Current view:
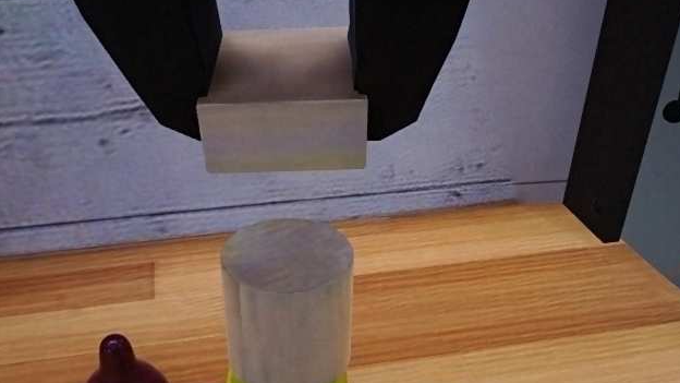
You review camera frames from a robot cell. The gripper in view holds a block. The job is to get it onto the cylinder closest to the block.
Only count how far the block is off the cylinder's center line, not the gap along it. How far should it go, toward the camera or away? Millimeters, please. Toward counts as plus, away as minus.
+1.9 mm
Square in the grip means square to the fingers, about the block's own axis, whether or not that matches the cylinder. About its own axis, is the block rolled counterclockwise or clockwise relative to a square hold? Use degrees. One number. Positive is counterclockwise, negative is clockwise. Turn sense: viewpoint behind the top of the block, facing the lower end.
0.4
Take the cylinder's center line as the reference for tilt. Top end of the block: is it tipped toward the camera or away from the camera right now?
toward
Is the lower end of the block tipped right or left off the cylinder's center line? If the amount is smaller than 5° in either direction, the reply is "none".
none
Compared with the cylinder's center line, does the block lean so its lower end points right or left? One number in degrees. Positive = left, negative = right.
-2.2
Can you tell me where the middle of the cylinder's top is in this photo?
[287, 251]
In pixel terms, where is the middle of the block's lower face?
[287, 129]
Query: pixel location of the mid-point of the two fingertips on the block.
[286, 92]
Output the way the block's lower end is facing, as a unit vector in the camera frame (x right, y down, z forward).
[0.03, 0.77, 0.64]
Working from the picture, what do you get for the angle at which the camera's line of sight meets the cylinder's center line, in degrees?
56.3°
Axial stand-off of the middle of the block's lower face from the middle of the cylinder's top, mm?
27.9 mm
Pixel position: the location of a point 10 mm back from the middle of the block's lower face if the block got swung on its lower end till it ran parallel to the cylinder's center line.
[286, 81]
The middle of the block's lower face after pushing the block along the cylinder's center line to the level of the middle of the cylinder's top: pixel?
[290, 246]
